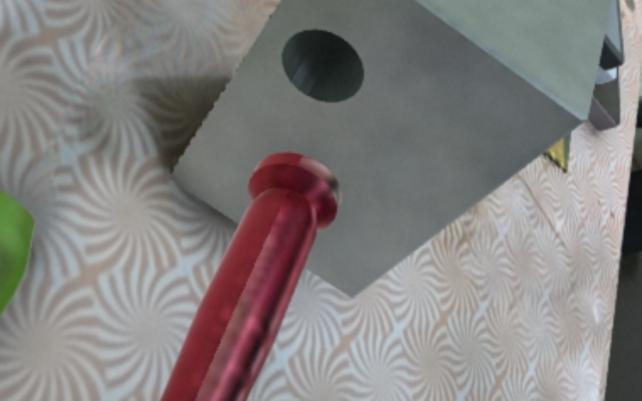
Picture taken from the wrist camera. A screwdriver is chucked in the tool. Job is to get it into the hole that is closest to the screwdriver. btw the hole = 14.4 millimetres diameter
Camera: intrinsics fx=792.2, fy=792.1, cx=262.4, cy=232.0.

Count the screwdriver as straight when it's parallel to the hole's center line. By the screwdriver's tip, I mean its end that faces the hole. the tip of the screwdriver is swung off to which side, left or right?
left
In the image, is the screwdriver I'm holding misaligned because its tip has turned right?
No
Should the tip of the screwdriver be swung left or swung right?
It should be swung right.
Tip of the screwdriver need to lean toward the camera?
Yes
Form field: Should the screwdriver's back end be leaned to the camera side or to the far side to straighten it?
The back end should be leaned 3° to the far side.
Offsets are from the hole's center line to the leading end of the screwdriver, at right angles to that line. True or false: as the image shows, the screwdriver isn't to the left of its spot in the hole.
True
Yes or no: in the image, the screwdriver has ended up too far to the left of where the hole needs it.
No
